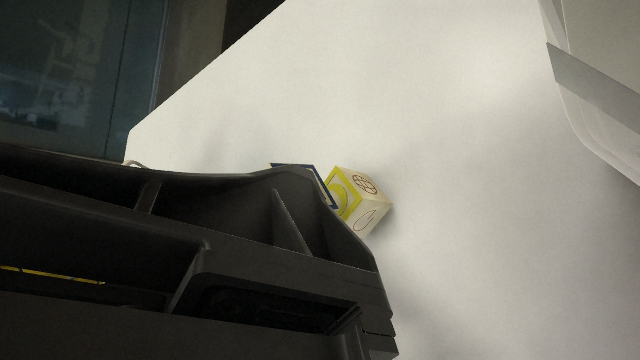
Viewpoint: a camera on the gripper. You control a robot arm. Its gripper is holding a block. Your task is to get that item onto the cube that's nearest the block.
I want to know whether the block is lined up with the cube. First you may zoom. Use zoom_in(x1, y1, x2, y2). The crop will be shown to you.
zoom_in(250, 140, 420, 310)
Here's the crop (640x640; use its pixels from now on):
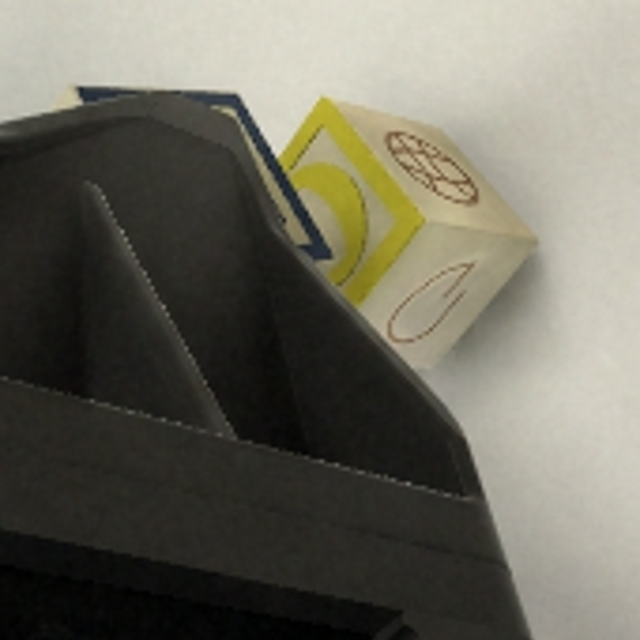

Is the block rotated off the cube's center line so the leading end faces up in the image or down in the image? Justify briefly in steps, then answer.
Leading end at (228, 235)
10 mm back along its center line: (175, 240)
If it were straight, that would be at (171, 227)
The difference has a component of 12.1 px down in the image
At about 7.54 px/mm, that's 12.1 / 7.54 = 1.6 mm
Its tail end leans asin(1.6 / 10) = 9° that way, so its leading end points up in the image
Answer: Up

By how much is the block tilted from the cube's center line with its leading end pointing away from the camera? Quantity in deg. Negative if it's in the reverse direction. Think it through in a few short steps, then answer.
Leading end at (228, 235)
10 mm back along its center line: (175, 240)
If it were straight, that would be at (171, 227)
The difference has a component of 4.2 px towards the camera
At about 4.66 px/mm, that's 4.2 / 4.66 = 0.9 mm
Its tail end leans asin(0.9 / 10) = 5° that way, so its leading end points away from the camera
Answer: +5

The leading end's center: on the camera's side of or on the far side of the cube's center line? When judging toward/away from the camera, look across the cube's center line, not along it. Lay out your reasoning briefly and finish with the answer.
Leading end at (228, 235), cube at (316, 226)
Gap along the axis ≈ 18.9 mm
Pushed straight on, it lands at (322, 249)
Its miss has a component of 9.3 px towards the camera
Scale that way ≈ 4.73 px/mm
Offset = 9.3 / 4.73 = 2.0 mm
Answer: Camera's side

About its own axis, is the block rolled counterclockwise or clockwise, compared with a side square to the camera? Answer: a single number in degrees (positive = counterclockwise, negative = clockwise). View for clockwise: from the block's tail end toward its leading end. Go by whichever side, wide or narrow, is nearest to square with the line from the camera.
+32

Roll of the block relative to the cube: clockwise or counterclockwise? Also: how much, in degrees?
12° clockwise
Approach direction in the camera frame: [0.73, 0.16, 0.67]
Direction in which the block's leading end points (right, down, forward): [0.68, -0.01, 0.73]
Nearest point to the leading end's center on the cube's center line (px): (222, 211)
